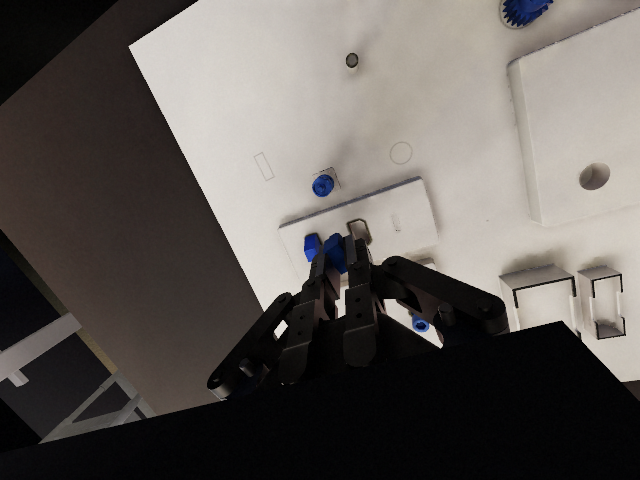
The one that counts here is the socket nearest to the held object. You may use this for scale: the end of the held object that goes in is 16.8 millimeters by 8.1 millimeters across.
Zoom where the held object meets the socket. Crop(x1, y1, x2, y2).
crop(280, 180, 380, 280)
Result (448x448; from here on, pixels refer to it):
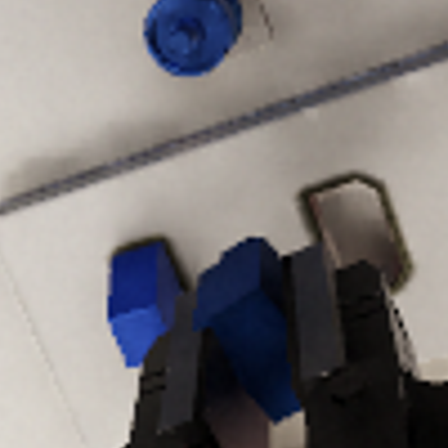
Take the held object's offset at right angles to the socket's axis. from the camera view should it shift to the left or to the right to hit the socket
to the right
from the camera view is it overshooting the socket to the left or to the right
to the left
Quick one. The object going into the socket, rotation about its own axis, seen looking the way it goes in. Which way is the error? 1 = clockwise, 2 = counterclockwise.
2
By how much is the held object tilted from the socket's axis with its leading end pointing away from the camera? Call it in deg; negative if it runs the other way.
-6
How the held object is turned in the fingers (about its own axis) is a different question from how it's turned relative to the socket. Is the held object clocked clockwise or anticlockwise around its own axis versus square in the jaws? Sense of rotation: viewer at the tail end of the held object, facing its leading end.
anticlockwise
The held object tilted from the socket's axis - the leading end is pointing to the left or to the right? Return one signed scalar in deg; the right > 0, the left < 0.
-5
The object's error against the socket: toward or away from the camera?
Away
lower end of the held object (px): (268, 277)
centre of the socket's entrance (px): (357, 238)
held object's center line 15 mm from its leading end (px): (268, 322)
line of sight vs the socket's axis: 19 deg
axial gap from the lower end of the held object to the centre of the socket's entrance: 11 mm
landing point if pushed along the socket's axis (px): (274, 254)
